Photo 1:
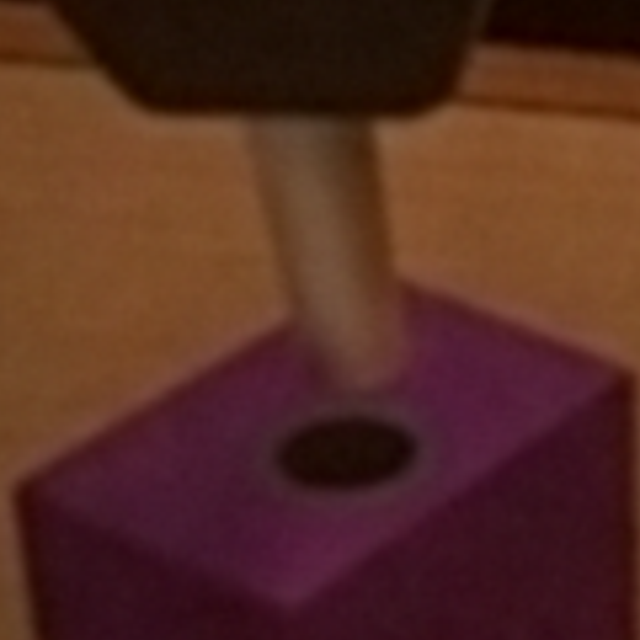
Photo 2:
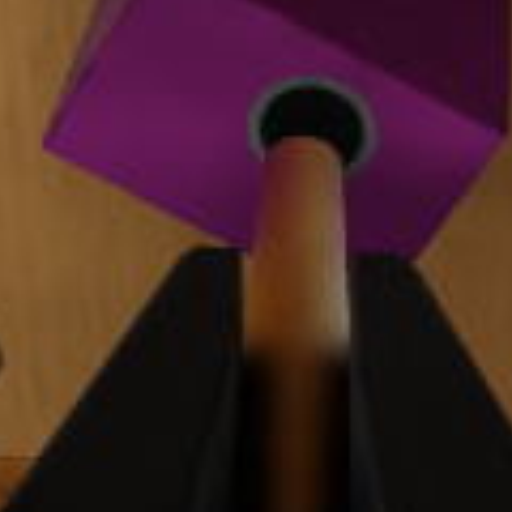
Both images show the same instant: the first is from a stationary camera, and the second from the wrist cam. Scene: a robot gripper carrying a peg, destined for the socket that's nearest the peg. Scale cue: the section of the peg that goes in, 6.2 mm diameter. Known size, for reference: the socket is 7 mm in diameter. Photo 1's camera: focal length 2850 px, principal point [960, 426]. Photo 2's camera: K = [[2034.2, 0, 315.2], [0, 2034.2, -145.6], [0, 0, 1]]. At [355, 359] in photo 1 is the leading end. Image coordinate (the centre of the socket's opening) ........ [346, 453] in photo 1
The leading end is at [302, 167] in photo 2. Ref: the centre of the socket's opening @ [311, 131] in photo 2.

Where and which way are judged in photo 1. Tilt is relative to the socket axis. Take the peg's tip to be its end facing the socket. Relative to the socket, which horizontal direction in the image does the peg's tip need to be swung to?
Left
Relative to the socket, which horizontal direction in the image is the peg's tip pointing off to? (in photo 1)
Right
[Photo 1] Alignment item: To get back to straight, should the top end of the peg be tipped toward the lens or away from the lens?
The top end should be tipped 3° away from the lens.
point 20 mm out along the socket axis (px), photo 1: [317, 89]
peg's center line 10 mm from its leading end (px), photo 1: [320, 184]
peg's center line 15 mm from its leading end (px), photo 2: [296, 331]
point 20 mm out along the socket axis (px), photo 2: [279, 319]
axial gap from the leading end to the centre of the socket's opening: 0.55 cm
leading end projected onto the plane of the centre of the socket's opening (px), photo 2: [310, 121]
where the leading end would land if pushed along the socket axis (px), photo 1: [362, 453]
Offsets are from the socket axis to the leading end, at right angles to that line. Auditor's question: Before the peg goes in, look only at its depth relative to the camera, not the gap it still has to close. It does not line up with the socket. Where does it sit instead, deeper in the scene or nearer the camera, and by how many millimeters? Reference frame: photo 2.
Nearer the camera, 0.7 mm
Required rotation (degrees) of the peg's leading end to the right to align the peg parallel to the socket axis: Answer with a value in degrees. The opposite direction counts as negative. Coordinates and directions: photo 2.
5
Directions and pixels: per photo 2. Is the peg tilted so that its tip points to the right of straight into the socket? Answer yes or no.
no
